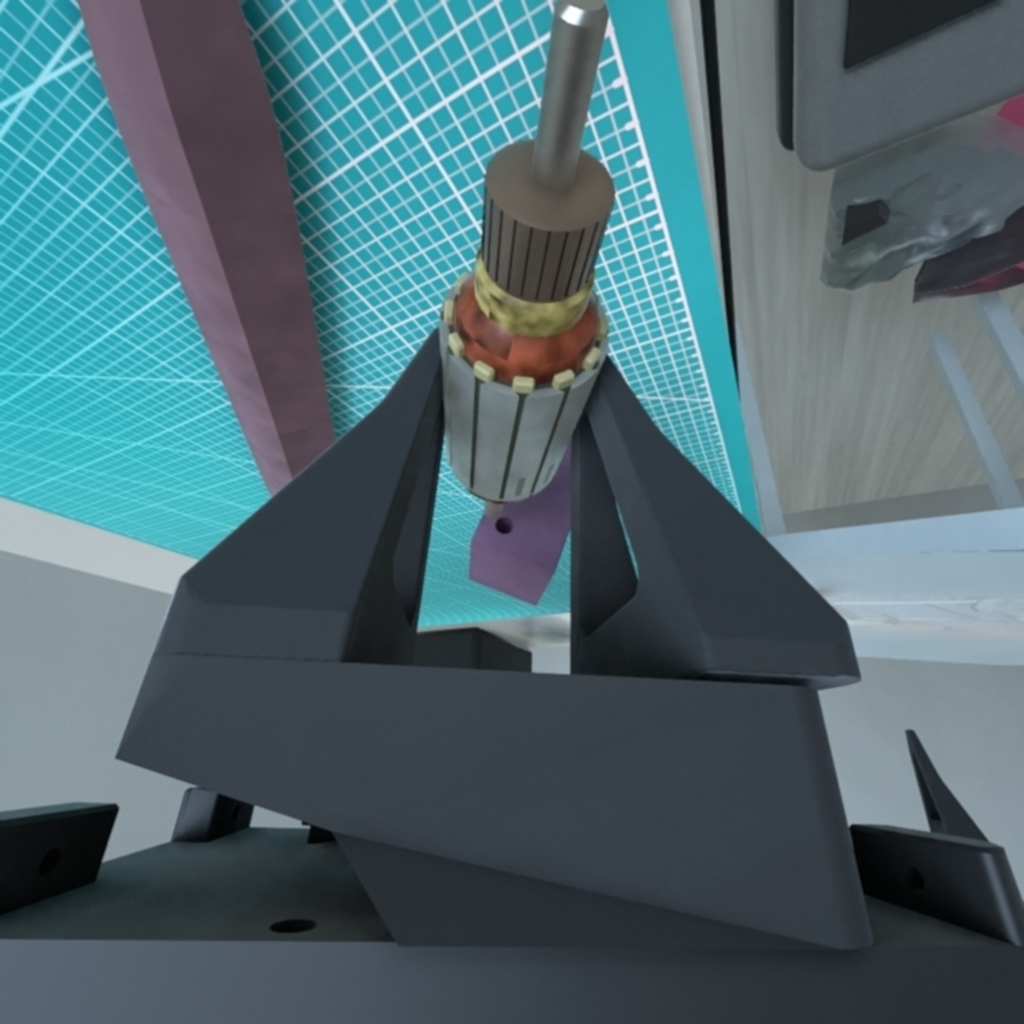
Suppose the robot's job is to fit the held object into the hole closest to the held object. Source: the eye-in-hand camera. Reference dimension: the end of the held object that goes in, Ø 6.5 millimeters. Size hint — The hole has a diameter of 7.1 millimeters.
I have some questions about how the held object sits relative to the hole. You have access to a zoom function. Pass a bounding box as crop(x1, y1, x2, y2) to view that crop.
crop(430, 450, 530, 550)
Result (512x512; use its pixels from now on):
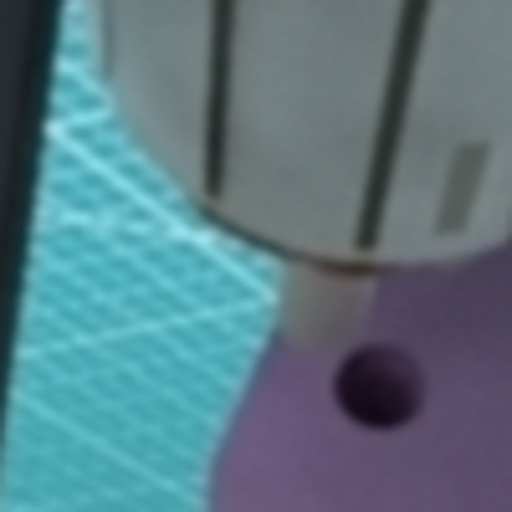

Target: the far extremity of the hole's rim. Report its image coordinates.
[387, 344]

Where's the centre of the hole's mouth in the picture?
[380, 387]

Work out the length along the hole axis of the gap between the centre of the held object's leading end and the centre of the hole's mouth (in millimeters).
11.9 mm

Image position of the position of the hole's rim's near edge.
[373, 430]

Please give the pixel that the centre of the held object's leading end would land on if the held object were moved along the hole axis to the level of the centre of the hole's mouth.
[310, 380]

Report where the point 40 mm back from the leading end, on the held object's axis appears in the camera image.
[364, 65]

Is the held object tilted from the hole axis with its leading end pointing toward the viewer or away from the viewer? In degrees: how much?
away, 4°

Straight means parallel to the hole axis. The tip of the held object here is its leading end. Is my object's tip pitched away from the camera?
Yes.

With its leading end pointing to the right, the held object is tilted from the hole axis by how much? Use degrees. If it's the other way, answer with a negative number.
-1

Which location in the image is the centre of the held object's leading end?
[319, 314]

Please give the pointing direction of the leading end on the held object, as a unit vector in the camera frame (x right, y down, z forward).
[-0.10, 0.35, 0.93]

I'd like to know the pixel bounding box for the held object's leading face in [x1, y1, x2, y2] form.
[274, 272, 365, 357]

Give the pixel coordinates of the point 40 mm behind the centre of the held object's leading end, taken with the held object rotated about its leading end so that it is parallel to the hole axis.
[360, 20]

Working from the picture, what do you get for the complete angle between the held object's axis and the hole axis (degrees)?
4°
